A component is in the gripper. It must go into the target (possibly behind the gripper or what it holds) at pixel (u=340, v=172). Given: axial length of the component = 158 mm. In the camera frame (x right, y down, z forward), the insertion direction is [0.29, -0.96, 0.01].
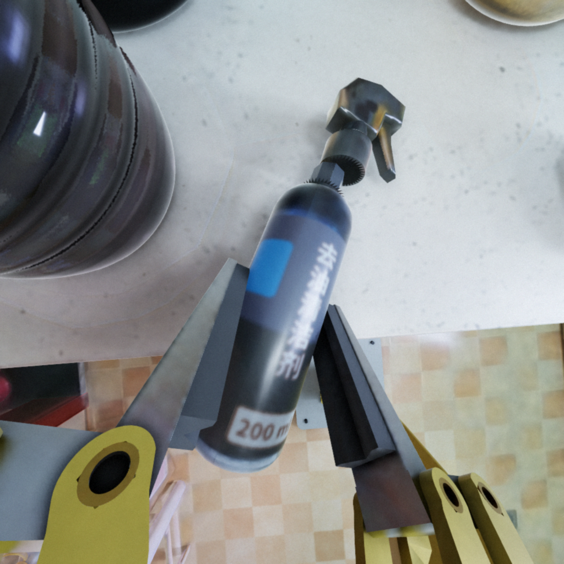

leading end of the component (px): (328,175)
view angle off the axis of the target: 56°
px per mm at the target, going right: 1.6
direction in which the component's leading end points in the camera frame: [0.35, -0.92, 0.17]
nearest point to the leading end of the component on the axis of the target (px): (339,177)
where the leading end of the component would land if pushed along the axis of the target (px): (330,170)
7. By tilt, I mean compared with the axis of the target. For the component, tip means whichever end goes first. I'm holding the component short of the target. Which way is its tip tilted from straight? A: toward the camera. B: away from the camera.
B
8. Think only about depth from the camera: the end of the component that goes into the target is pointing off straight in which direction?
Away from the camera
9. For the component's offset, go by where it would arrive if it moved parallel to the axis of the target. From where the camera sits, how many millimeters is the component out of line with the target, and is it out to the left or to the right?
7.0 mm, to the left
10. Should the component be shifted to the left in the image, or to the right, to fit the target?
It should be shifted to the right.
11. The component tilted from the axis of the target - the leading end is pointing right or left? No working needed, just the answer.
right
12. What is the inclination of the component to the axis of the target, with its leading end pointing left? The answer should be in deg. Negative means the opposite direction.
-3
